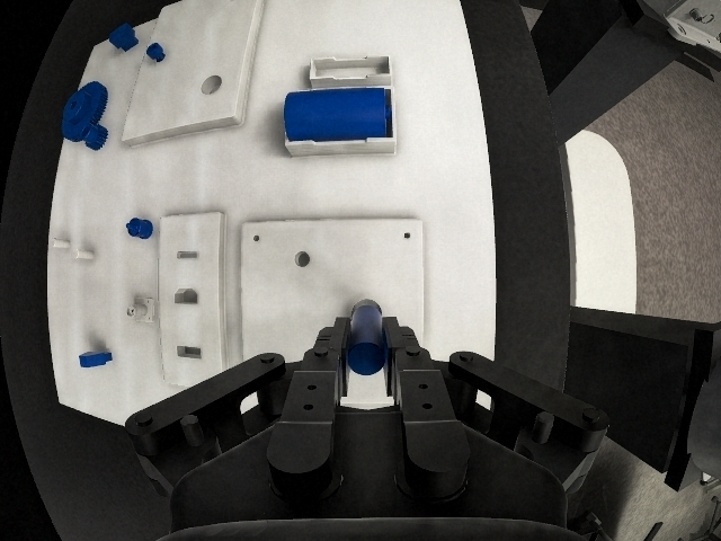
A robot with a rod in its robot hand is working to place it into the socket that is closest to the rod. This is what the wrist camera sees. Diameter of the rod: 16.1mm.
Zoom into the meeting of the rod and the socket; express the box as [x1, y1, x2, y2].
[300, 270, 420, 390]
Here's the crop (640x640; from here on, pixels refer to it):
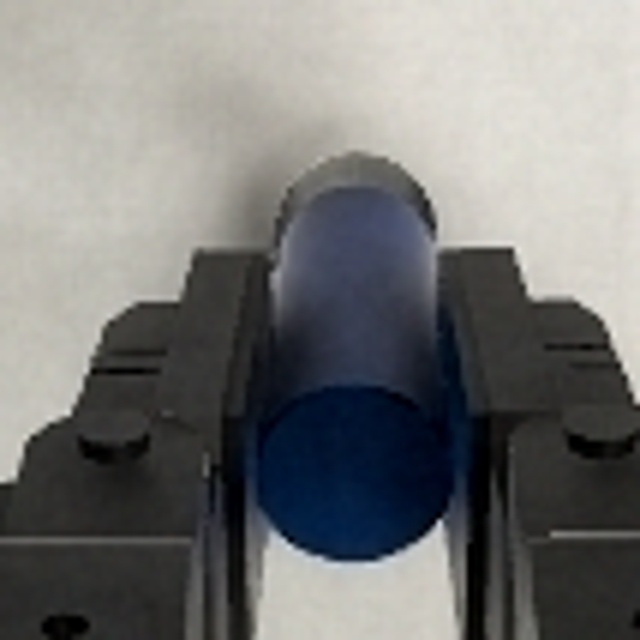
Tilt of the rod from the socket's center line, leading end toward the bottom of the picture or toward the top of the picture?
up
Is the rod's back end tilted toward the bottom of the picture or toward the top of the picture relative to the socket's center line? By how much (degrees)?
down, 14°
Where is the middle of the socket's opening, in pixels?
[356, 233]
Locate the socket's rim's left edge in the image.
[276, 233]
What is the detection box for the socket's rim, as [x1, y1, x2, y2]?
[276, 154, 435, 312]
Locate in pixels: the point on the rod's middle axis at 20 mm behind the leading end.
[355, 332]
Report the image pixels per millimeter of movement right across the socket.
9.2
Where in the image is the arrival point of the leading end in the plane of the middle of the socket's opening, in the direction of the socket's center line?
[358, 250]
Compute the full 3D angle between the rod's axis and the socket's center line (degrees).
14°
